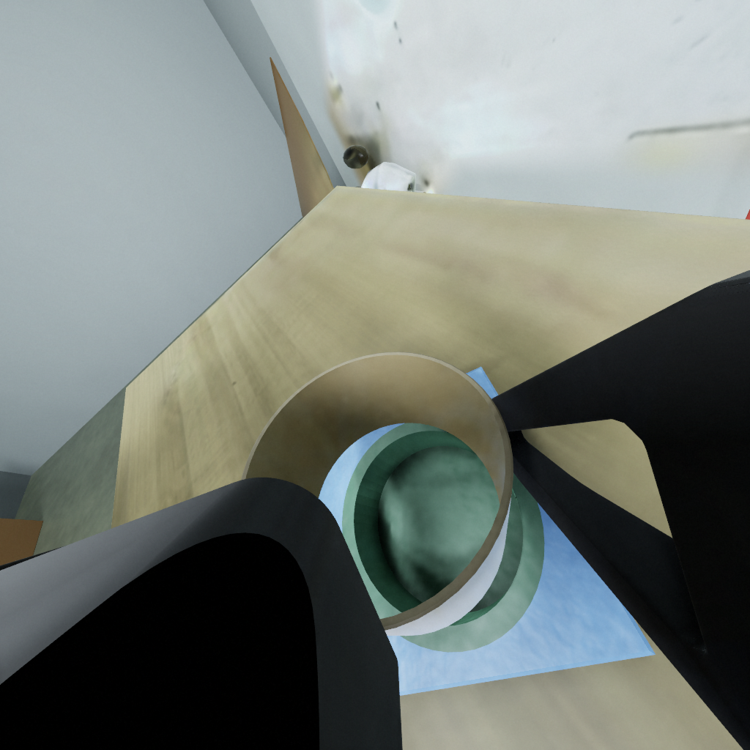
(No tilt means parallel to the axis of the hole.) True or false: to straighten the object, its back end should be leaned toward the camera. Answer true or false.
false
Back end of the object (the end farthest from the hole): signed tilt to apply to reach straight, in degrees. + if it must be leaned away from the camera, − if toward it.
4°
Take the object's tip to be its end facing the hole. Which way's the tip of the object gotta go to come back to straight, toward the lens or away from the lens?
Toward
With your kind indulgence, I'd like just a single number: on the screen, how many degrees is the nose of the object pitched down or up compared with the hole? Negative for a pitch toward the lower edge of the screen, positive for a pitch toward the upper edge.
-13°
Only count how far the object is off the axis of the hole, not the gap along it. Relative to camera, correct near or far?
Near
